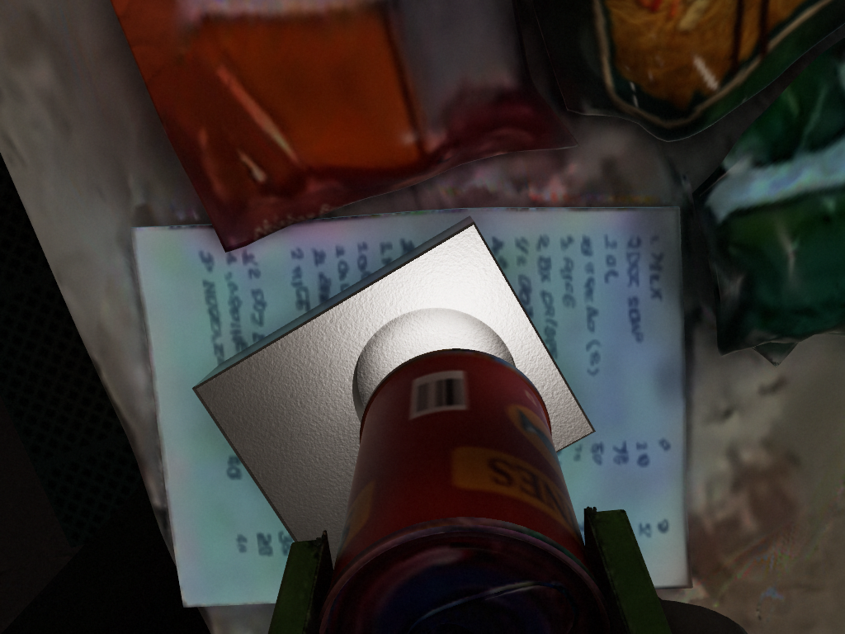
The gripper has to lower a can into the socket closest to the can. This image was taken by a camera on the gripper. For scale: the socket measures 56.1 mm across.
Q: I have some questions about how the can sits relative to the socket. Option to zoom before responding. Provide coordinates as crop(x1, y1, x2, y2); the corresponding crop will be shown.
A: crop(240, 144, 730, 634)
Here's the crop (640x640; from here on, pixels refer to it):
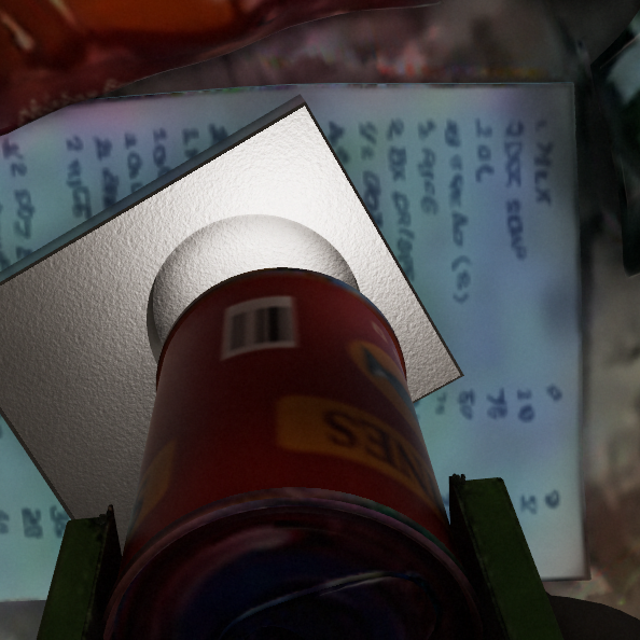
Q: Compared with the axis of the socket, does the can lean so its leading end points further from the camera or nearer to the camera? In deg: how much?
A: Nearer, 8°
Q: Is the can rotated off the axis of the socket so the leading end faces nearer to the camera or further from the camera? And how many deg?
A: Nearer, 8°
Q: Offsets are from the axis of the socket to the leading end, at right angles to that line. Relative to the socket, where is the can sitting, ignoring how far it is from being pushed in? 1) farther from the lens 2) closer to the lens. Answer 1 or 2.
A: 1
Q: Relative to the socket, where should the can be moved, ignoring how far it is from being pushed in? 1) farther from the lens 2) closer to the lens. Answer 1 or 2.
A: 2
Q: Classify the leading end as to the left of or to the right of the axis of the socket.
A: Right
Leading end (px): (280, 381)
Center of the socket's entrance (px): (254, 321)
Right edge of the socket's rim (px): (364, 318)
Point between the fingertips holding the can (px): (286, 540)
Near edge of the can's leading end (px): (277, 265)
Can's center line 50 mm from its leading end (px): (287, 517)
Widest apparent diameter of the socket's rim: 218 px
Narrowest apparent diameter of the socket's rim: 208 px
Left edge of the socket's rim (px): (146, 324)
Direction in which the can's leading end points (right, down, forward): [0.02, -0.32, 0.95]
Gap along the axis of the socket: 37.9 mm
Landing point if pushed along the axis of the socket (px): (277, 331)
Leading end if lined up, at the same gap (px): (254, 369)
